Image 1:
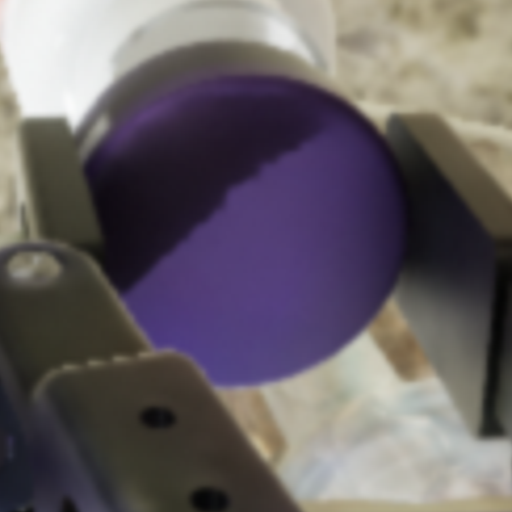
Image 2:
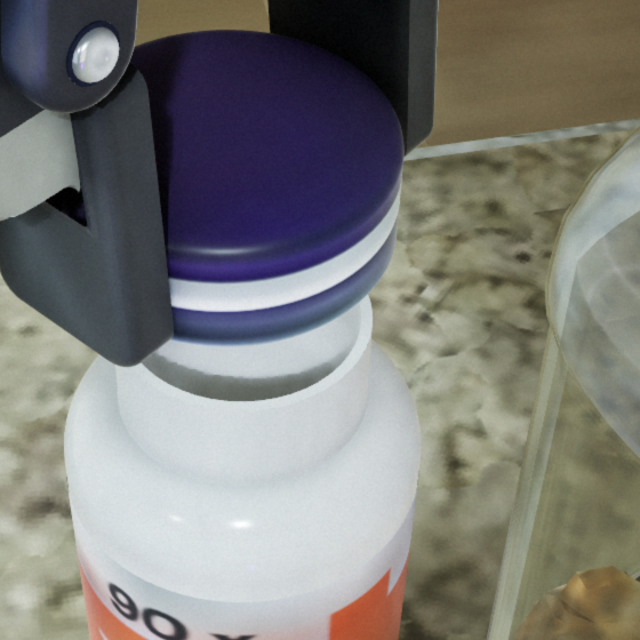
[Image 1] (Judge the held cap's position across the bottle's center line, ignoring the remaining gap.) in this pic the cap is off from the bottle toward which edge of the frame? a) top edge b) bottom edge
b
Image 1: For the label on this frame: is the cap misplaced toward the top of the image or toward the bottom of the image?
Bottom
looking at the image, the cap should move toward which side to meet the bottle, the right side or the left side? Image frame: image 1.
the right side
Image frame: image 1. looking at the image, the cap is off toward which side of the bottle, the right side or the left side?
the left side
